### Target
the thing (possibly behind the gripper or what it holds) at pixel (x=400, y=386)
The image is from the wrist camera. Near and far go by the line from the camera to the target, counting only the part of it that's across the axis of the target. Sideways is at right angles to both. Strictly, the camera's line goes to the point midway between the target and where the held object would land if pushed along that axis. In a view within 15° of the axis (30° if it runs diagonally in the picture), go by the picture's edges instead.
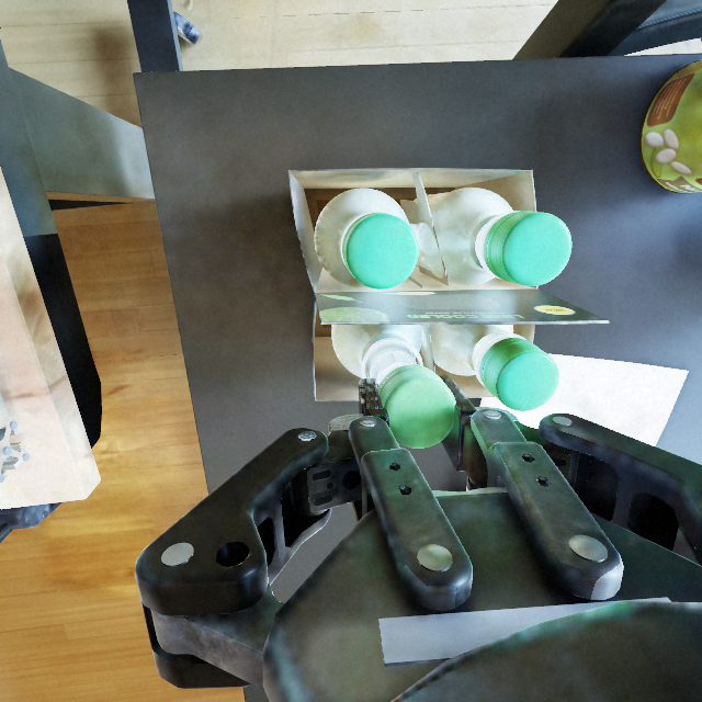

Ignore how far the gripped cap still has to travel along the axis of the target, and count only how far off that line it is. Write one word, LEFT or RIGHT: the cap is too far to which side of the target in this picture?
RIGHT
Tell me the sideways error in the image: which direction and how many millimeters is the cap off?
Right, 1.6 mm
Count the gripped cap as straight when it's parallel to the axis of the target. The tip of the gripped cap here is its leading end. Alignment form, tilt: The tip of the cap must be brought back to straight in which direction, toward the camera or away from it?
The tip must be brought back 7° toward the camera.
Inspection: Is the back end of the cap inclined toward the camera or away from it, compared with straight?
The back end is inclined 7° toward the camera.
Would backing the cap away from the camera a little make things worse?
Yes
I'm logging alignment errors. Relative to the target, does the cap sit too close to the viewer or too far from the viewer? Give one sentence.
It sits too far from the viewer.
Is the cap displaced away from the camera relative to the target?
Yes
